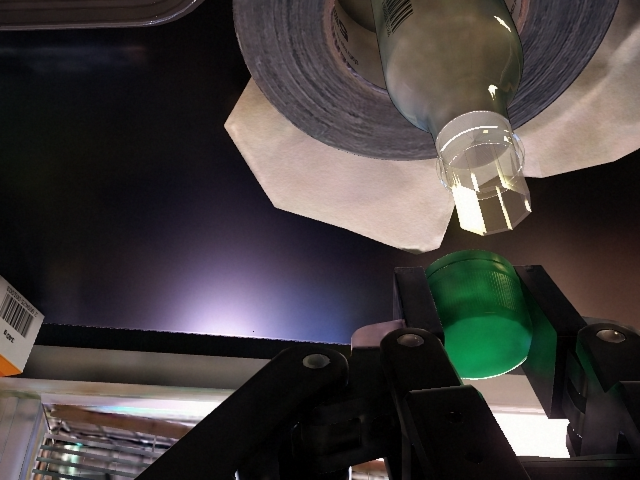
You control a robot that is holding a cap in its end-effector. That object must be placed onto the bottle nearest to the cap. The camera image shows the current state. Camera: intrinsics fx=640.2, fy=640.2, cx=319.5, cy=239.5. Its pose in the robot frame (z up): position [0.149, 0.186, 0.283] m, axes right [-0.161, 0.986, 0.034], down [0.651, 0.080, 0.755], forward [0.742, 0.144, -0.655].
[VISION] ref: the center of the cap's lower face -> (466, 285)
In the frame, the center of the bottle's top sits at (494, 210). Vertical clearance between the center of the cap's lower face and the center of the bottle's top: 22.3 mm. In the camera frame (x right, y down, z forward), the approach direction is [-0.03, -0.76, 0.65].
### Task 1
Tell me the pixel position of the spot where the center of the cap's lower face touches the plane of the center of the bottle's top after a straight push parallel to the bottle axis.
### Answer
(452, 222)
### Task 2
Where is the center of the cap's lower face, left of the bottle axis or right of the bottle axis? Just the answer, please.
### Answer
Left
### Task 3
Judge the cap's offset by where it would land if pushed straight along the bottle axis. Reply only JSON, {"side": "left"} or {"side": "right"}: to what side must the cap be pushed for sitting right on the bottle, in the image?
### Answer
{"side": "right"}
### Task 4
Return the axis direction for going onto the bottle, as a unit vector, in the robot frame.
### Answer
[0.00, 0.00, -1.00]
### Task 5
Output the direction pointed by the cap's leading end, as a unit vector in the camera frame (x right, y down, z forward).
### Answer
[0.02, -0.65, 0.76]
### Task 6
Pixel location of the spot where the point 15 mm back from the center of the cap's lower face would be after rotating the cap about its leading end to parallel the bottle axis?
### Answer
(478, 335)
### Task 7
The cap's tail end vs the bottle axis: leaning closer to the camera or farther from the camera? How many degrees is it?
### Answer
8.7° closer
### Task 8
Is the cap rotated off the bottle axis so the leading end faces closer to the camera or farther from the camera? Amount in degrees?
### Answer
8.7° farther
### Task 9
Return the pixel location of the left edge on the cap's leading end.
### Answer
(418, 296)
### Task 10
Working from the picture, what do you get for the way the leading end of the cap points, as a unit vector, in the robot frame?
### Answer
[0.13, 0.07, -0.99]
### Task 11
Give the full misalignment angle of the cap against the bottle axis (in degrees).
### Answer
8.7
